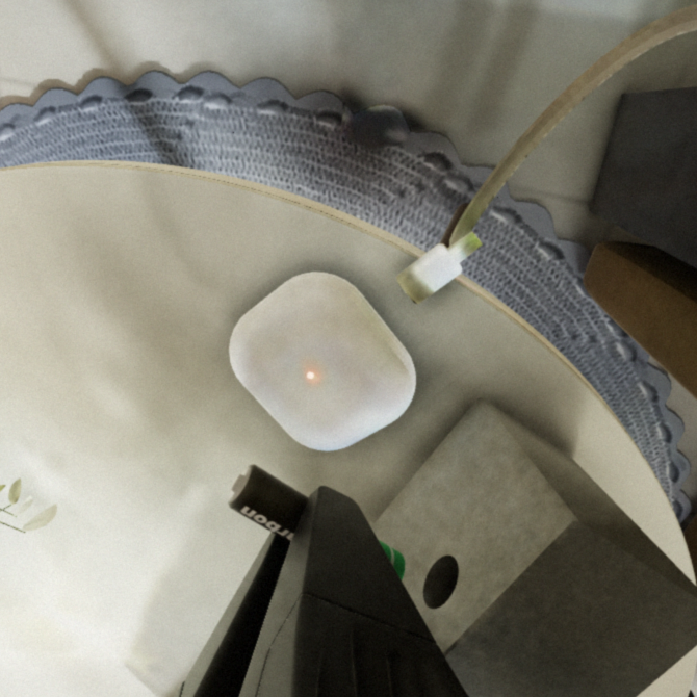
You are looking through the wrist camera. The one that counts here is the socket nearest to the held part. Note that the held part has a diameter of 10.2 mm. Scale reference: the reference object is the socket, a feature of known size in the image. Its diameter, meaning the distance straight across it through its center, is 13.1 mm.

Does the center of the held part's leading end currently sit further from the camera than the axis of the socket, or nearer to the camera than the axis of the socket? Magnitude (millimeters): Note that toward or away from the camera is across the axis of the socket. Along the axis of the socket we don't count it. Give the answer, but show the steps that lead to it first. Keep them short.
Leading end at (391, 573), socket at (440, 581)
Gap along the axis ≈ 12.5 mm
Pushed straight in, it lands at (434, 600)
Its miss has a component of 2.4 px nearer to the camera
Scale that way ≈ 2.37 px/mm
Offset = 2.4 / 2.37 = 1.0 mm
=> nearer, 1.0 mm

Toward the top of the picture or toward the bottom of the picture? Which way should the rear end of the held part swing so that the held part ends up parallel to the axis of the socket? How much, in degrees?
up, 1°

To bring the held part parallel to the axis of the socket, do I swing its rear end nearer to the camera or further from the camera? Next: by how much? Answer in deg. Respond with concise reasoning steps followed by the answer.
If it were straight, the held part would be seen about 64° from end-on
It's seen about 55° from end-on
Its rear end leans 64 - 55 = 9° nearer to the camera, so its leading end points further from the camera
=> further, 9°
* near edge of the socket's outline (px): (454, 589)
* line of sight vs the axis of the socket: 59°
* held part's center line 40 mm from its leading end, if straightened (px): (248, 486)
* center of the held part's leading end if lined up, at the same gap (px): (398, 555)
